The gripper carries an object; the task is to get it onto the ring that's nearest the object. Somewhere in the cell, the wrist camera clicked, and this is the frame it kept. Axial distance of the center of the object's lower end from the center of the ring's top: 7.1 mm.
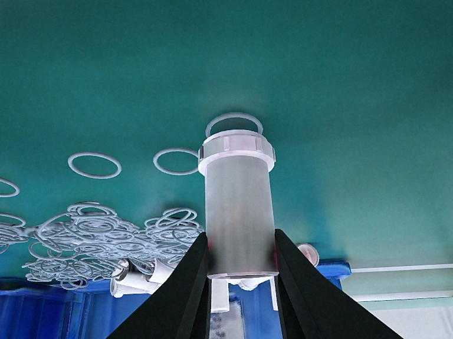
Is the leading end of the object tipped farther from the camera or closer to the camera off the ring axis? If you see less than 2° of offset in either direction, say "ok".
Closer

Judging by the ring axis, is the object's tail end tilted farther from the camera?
Yes

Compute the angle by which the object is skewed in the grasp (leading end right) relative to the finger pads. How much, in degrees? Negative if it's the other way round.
-1

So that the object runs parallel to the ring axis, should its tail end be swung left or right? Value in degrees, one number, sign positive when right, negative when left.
0

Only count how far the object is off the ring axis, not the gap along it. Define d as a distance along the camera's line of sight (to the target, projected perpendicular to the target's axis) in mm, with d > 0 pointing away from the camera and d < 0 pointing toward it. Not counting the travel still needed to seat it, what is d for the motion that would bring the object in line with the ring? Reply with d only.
1.7

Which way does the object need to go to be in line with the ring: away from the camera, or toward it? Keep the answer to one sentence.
It needs to go away from the camera.

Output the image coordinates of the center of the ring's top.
(234, 133)

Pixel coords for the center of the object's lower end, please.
(234, 145)

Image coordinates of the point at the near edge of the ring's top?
(232, 114)

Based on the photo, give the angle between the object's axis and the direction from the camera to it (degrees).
62

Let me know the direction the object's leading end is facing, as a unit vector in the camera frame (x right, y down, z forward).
[-0.04, -0.92, 0.39]

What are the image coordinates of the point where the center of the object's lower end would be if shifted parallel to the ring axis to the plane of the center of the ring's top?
(233, 131)
